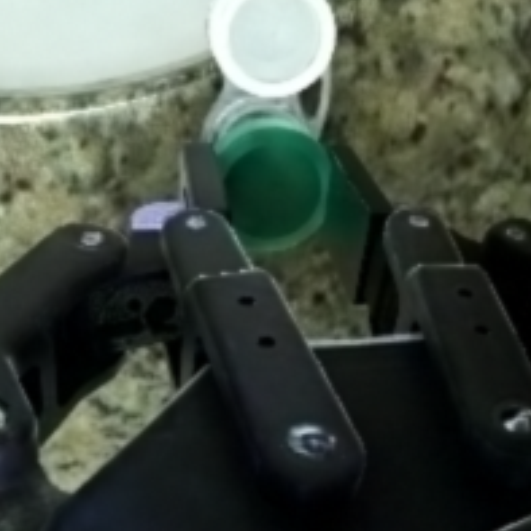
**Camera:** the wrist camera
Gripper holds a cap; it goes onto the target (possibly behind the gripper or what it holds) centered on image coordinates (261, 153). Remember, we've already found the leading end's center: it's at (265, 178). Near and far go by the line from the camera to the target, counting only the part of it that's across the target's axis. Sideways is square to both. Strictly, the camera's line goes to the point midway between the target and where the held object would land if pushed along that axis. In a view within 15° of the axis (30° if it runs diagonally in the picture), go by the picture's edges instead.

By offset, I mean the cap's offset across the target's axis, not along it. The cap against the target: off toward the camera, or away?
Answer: away
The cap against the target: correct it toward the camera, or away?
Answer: toward the camera
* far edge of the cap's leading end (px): (290, 229)
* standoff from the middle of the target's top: 12.2 mm
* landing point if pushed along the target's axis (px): (256, 162)
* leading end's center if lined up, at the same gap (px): (270, 169)
